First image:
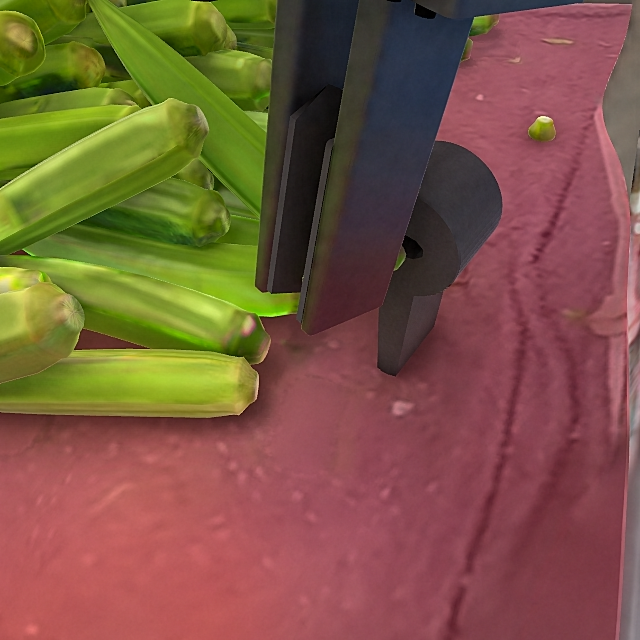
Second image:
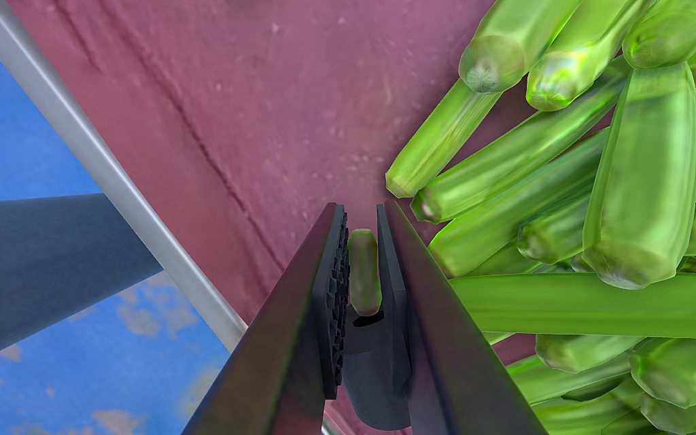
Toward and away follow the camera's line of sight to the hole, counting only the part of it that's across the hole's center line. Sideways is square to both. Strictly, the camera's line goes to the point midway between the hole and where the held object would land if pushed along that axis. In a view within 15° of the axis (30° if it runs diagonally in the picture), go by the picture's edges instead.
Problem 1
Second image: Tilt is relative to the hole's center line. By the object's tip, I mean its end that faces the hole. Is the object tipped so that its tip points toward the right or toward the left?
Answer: Its tip points toward the left.
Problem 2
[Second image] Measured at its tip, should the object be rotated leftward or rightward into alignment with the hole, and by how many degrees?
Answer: Rightward, 12°
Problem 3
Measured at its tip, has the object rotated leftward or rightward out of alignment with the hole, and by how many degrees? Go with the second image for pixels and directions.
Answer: Leftward, 12°
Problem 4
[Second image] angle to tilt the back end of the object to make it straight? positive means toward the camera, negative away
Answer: -11°
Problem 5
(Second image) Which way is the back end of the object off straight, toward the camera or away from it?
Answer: Toward the camera, by 11°.
